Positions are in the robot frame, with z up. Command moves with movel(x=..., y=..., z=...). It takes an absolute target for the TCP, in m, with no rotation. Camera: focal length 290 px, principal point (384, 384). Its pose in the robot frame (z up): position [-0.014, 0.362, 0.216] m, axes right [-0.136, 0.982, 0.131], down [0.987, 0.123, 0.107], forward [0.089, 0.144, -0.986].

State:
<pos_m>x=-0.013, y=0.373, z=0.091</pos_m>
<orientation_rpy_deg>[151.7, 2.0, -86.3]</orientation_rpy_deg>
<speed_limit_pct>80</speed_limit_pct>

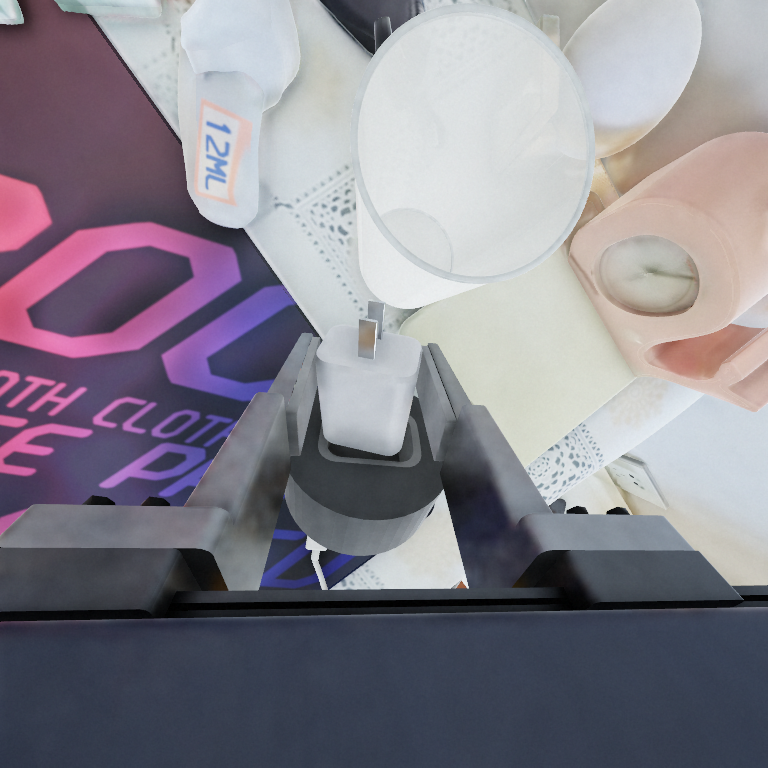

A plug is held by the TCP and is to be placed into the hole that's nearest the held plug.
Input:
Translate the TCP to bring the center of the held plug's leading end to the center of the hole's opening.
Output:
movel(x=-0.011, y=0.376, z=0.089)
